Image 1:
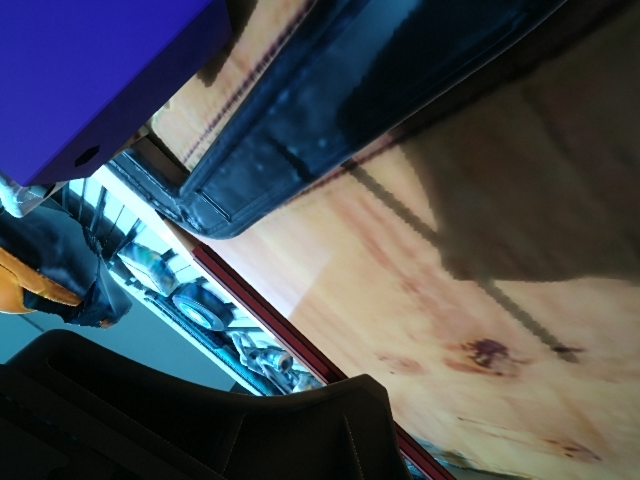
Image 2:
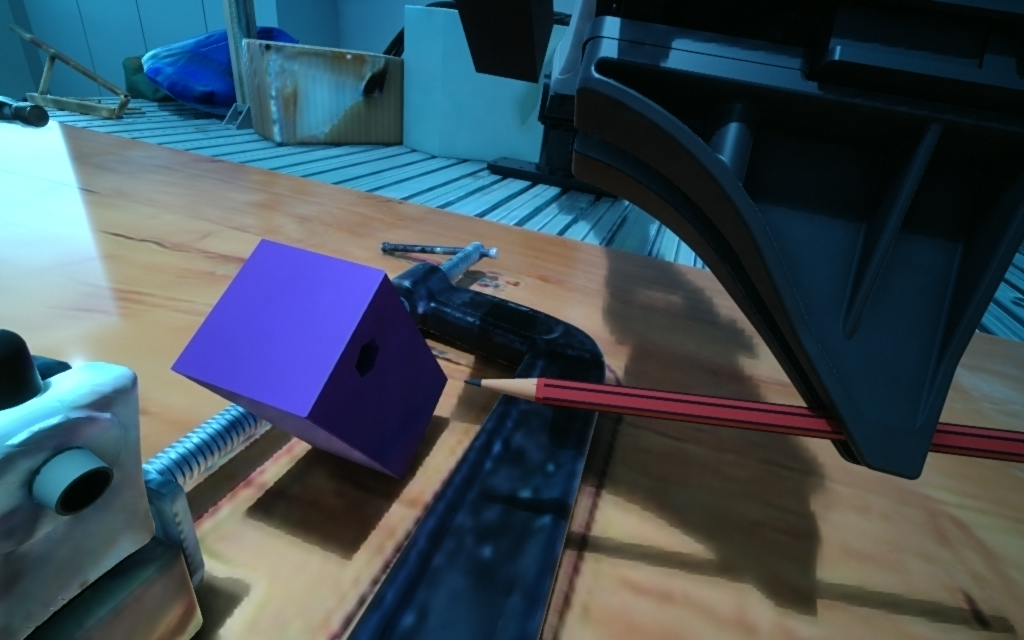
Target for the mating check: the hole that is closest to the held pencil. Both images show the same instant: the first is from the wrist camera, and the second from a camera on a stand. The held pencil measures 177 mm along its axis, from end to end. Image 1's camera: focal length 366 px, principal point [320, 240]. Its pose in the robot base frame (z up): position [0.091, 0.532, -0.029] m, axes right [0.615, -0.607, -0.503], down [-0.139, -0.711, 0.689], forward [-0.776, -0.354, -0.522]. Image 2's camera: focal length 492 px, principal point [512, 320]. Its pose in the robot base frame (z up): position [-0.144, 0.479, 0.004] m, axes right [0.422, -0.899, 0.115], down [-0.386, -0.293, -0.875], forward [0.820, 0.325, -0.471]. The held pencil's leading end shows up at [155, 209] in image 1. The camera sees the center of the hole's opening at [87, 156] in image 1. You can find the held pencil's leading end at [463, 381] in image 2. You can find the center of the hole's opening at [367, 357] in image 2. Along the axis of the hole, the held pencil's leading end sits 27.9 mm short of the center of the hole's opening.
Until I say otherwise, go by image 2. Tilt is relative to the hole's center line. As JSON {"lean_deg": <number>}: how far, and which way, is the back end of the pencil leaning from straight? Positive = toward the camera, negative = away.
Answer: {"lean_deg": -5.7}

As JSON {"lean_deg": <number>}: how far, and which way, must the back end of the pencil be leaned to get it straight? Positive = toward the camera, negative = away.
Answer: {"lean_deg": 5.7}

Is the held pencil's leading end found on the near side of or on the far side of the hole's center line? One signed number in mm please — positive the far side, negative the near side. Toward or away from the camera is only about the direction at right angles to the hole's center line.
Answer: 3.4

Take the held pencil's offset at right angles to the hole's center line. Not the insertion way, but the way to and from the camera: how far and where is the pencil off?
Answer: 3.4 mm too far from the camera

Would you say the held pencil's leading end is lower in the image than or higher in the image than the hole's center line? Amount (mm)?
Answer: higher, 1.5 mm

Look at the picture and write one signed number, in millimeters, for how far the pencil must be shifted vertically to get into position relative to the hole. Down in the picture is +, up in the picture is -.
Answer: +1.5 mm
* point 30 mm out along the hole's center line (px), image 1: [155, 218]
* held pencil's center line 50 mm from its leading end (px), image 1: [256, 304]
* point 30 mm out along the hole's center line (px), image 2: [465, 387]
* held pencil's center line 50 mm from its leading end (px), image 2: [650, 403]
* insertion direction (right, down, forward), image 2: [-0.94, -0.25, 0.24]
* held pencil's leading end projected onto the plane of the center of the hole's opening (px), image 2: [375, 353]
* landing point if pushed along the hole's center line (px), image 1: [89, 150]
